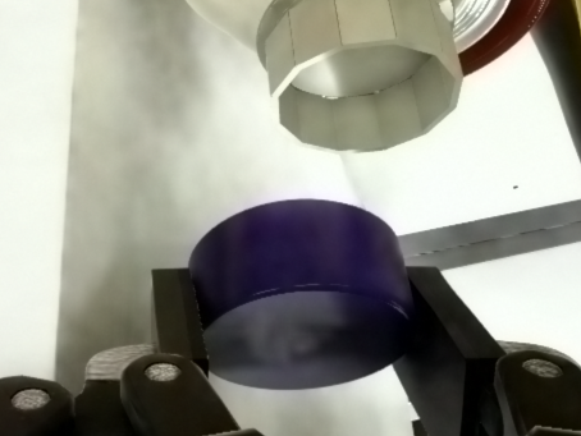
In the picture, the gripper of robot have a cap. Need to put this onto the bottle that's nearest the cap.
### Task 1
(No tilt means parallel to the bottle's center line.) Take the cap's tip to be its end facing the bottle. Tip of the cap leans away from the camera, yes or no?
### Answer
Yes
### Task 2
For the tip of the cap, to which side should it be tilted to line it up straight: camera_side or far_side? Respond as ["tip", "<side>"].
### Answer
["tip", "camera_side"]
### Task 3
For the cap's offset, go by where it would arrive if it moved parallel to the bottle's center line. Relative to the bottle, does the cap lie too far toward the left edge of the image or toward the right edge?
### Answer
It lies too far toward the left edge.
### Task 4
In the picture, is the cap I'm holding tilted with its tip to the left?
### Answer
Yes
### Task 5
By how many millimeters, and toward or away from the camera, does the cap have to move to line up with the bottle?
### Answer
11 mm toward the camera.
